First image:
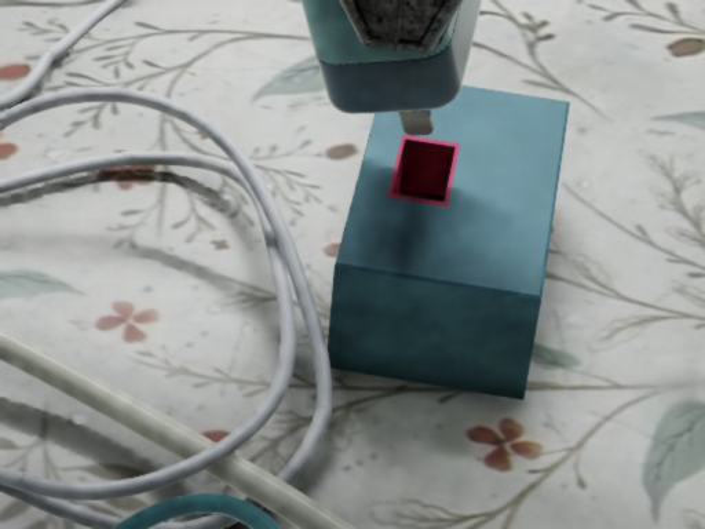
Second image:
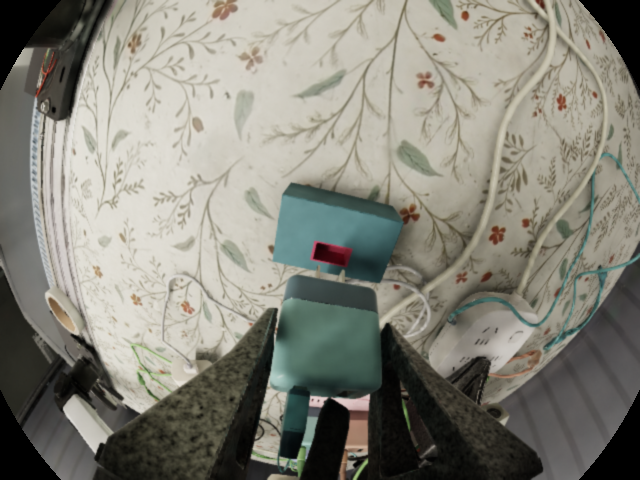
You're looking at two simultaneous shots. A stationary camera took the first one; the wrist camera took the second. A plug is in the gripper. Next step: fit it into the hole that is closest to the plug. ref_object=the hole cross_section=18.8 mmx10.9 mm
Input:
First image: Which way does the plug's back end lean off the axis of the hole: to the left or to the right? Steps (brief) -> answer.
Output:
Leading end at (425,114)
10 mm back along its center line: (415,76)
If it were straight, that would be at (429,75)
The difference has a component of 13.9 px to the left
At about 4.93 px/mm, that's 13.9 / 4.93 = 2.8 mm
Its back end leans asin(2.8 / 10) = 16° that way, so its leading end points to the right
Answer: left
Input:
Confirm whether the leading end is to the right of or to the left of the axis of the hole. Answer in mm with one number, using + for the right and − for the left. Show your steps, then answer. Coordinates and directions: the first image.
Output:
Leading end at (425,114), hole at (424,169)
Gap along the axis ≈ 14.2 mm
Pushed straight in, it lands at (419,168)
Its miss has a component of 5.3 px to the left
Scale that way ≈ 4.75 px/mm
Offset = 5.3 / 4.75 = 1.1 mm
Answer: -1.1
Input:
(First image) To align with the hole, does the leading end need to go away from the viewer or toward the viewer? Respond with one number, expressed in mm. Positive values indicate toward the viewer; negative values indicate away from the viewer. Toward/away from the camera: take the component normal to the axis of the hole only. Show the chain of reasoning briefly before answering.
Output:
The first image: leading end at (425,114), hole at (424,169)
The second image: leading end at (329,269), hole at (331,254)
Let g be the gap along the axis, d the offset away from the first image's camera, and s the offset to the right in the first image
s ≈ -1.1 mm
In the first image it looks 11.3 mm out along the axis: 0.78 g + 0.62 d = 11.3
In the second image it looks -0.5 mm across the axis (right is positive): -0.99 d + 0.15 s = -0.5
Solving: g = 14.2 mm, d = 0.3 mm
Answer: 0.3
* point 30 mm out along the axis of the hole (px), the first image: (438,53)
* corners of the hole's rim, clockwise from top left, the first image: (405,138), (455,146), (444,201), (391,193)
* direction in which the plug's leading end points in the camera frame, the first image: [0.22, 0.73, 0.65]
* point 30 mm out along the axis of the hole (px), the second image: (330,286)
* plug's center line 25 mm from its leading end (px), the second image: (327,311)
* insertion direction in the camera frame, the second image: [0.05, -0.44, 0.90]
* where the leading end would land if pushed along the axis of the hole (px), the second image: (330,256)
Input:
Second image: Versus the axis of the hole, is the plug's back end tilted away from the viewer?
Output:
yes
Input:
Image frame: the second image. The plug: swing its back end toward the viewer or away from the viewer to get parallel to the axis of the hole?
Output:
toward
